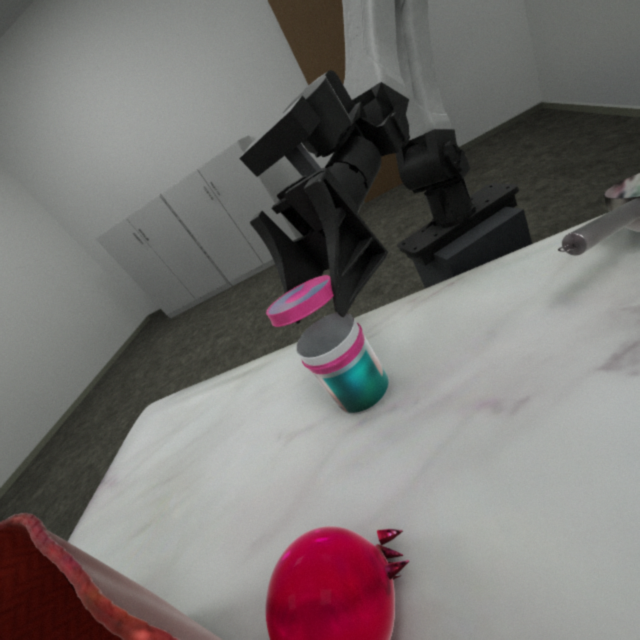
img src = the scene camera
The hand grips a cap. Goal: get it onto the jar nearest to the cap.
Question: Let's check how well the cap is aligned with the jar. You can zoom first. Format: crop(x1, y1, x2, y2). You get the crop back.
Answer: crop(230, 250, 350, 370)
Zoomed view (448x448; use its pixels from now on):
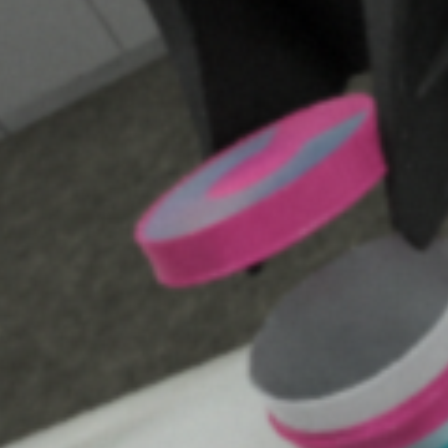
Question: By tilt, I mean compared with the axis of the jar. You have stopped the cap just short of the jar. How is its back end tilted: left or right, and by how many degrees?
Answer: Right, 3°
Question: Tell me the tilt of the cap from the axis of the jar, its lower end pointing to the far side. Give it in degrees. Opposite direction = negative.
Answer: -9
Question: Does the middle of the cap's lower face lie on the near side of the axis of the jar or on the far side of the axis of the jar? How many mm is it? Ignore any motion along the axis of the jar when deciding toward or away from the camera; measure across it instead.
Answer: 0 mm
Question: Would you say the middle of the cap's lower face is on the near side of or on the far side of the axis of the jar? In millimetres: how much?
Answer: 0 mm
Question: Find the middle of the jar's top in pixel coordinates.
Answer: (352, 313)
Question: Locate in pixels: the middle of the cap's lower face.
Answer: (277, 207)
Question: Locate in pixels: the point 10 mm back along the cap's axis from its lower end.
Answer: (258, 175)
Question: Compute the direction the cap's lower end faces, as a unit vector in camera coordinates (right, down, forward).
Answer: [0.48, 0.82, 0.32]
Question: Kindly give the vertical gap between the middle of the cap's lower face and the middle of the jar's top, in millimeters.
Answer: 39 mm
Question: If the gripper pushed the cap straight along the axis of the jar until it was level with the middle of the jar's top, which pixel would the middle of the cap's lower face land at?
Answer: (350, 314)
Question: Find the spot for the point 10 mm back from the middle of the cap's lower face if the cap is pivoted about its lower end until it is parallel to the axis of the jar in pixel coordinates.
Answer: (258, 177)
